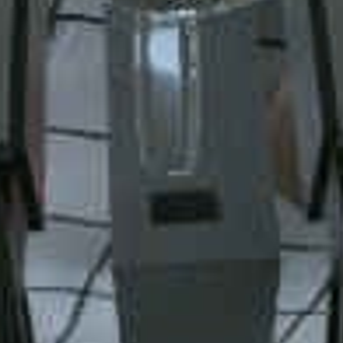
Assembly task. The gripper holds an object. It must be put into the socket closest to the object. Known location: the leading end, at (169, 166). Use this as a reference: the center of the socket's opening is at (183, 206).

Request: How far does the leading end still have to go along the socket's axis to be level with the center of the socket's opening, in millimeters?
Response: 6 mm
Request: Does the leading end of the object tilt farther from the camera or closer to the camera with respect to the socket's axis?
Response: farther
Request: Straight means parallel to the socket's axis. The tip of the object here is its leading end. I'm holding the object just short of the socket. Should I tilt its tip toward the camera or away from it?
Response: Toward the camera.
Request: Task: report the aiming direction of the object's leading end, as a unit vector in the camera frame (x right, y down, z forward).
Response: [0.04, 0.32, 0.95]
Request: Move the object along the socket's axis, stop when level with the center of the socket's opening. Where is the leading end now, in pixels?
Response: (169, 181)
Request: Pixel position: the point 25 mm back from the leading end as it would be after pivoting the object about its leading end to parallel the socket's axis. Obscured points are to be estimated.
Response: (167, 94)
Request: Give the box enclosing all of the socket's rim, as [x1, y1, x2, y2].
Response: [147, 189, 221, 224]
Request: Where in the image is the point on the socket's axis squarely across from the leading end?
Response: (183, 192)
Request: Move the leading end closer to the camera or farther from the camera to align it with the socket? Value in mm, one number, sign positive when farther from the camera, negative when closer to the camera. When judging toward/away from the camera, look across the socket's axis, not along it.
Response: -6
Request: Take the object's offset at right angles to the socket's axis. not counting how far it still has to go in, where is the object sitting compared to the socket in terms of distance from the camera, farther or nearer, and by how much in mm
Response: farther, 6 mm
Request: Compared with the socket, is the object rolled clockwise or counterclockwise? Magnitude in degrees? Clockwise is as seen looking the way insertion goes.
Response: 8.8° clockwise
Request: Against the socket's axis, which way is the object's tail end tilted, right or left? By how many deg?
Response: 0.4° right
